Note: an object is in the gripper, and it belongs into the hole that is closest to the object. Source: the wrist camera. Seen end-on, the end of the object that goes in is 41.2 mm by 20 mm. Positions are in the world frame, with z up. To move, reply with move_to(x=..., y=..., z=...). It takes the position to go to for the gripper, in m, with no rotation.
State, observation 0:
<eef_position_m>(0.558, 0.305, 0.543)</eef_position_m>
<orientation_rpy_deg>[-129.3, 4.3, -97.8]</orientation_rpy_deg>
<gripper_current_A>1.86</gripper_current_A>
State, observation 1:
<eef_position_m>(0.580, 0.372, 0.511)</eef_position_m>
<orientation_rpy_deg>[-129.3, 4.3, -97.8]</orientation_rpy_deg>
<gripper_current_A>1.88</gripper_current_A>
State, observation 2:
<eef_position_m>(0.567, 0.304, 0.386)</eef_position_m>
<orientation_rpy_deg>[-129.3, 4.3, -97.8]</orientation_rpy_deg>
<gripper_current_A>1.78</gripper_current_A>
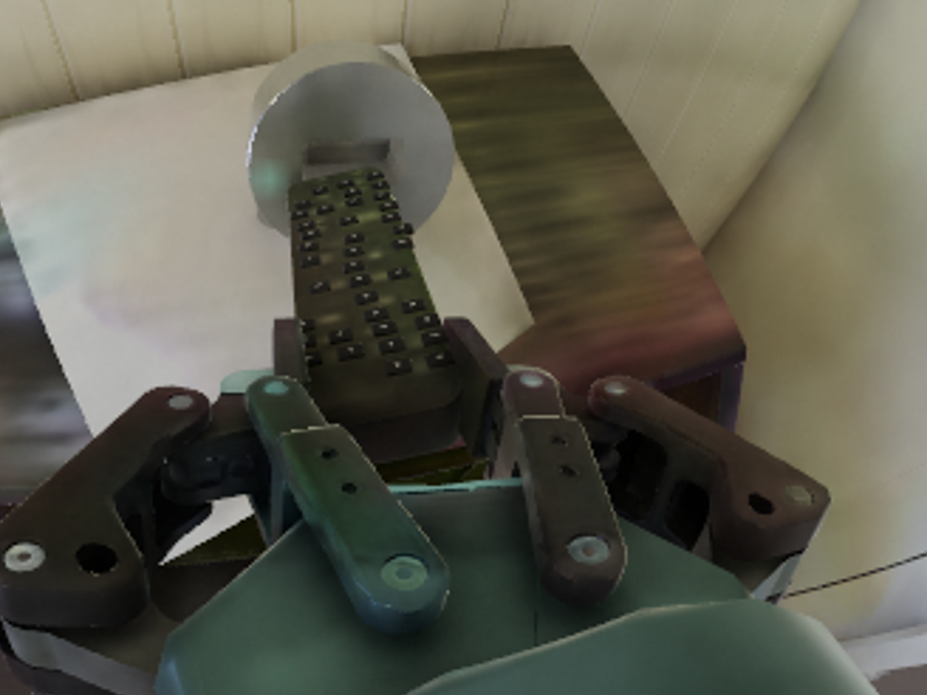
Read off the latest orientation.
[-129.3, 4.3, -97.8]
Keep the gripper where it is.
move_to(x=0.567, y=0.304, z=0.386)
